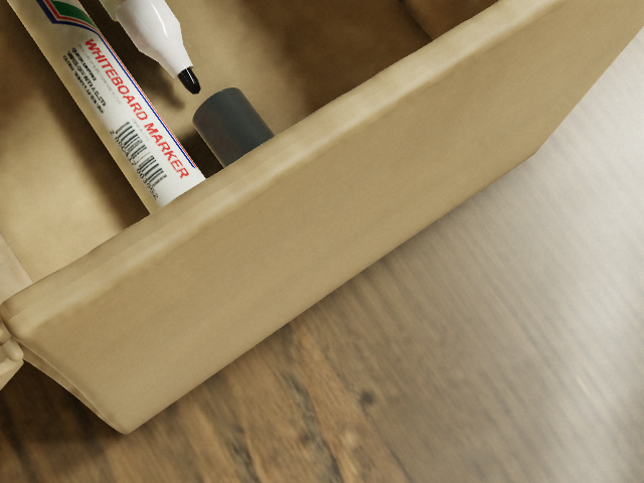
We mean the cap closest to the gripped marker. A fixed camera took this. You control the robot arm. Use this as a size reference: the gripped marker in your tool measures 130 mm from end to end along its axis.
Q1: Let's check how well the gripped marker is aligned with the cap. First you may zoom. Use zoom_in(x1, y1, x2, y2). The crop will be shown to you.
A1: zoom_in(110, 30, 270, 190)
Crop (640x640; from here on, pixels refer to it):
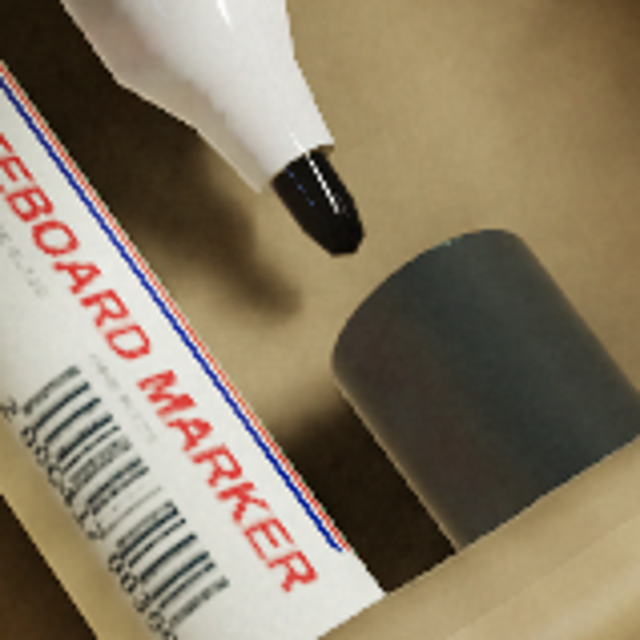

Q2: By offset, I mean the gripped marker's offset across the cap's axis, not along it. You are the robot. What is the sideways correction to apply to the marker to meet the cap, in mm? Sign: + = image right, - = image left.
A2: +2 mm

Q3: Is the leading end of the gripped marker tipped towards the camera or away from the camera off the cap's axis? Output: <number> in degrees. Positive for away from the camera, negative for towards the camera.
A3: 15

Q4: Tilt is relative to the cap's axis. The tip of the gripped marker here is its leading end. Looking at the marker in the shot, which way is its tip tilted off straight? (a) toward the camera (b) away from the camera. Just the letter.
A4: b

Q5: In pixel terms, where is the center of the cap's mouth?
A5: [428, 311]

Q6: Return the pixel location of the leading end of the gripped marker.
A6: [355, 254]

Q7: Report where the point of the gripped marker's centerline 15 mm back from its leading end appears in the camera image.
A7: [221, 60]

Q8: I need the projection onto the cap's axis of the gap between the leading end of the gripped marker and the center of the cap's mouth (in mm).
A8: 7 mm

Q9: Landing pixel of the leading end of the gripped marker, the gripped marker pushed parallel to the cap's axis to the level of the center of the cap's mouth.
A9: [412, 331]

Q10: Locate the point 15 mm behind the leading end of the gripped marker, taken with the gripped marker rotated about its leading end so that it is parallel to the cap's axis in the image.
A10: [228, 84]
